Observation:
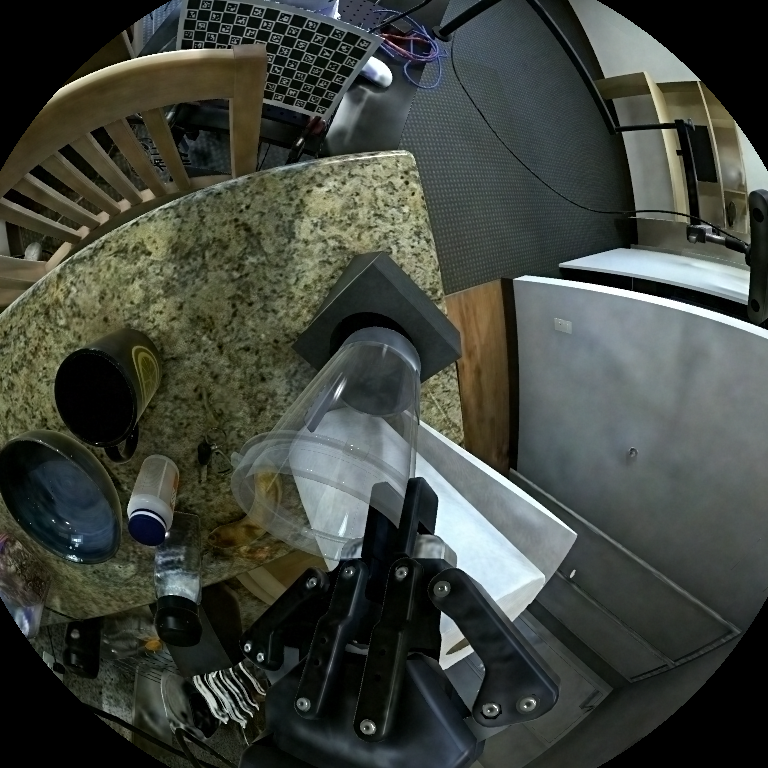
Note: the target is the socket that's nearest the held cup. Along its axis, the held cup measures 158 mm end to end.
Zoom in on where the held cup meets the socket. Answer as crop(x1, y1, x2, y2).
crop(120, 240, 500, 620)
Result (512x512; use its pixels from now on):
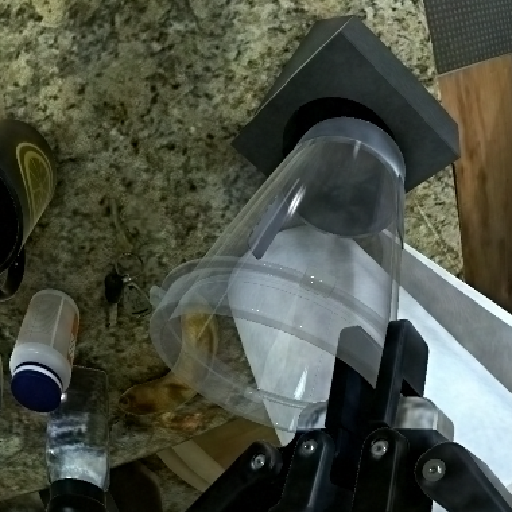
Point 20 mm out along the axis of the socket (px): (330, 166)
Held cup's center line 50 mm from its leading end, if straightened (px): (333, 214)
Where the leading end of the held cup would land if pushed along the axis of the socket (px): (351, 160)
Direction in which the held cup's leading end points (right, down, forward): [0.19, -0.58, 0.79]

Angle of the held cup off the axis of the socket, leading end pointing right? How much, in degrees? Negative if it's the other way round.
1
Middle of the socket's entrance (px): (337, 150)
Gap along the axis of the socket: 6.3 mm
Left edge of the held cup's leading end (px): (299, 145)
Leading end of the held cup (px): (350, 165)
